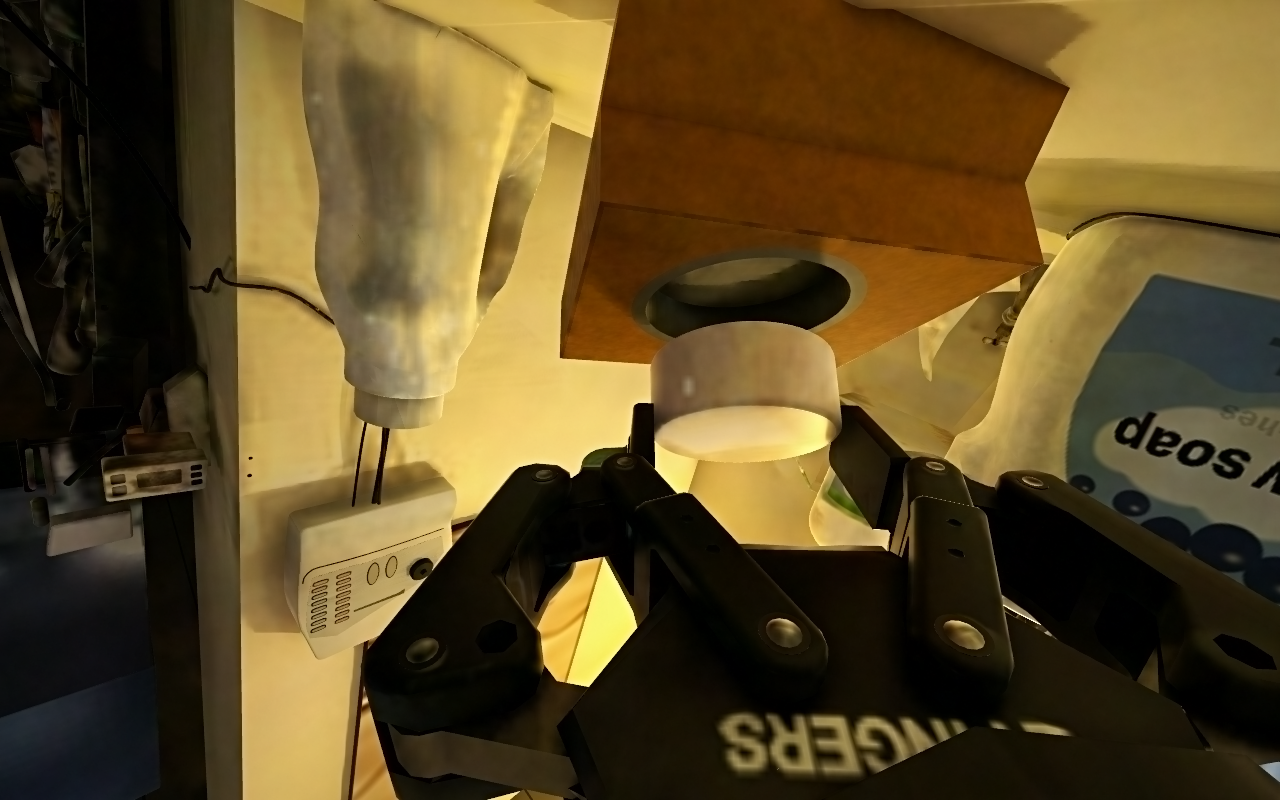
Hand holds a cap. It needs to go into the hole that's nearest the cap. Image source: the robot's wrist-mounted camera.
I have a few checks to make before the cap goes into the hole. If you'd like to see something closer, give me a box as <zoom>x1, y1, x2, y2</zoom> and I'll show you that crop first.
<zoom>550, 150, 980, 580</zoom>
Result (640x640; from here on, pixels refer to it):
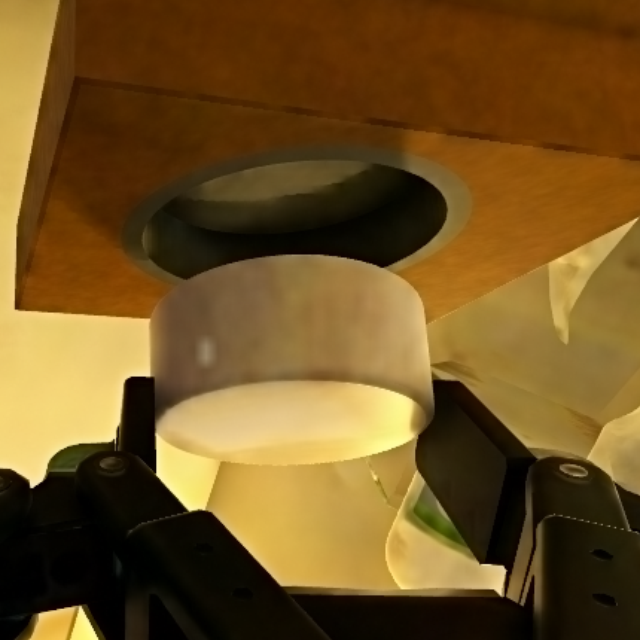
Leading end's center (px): [281, 321]
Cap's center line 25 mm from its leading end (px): [287, 423]
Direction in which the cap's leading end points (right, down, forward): [0.02, -0.92, 0.39]
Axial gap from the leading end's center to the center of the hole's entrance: 15.5 mm
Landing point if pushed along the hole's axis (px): [277, 259]
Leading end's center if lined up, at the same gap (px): [293, 303]
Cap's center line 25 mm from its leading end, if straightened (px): [288, 427]

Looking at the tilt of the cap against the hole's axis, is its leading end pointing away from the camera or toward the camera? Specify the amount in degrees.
Away, 8°

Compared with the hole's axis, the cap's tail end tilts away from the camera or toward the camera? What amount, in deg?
Toward, 8°

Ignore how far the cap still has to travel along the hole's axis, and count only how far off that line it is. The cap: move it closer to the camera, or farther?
Closer

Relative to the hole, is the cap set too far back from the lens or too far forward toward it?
Too far back from the lens, 12.1 mm.

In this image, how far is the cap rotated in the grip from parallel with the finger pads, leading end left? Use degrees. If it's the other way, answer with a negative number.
0
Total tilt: 8°
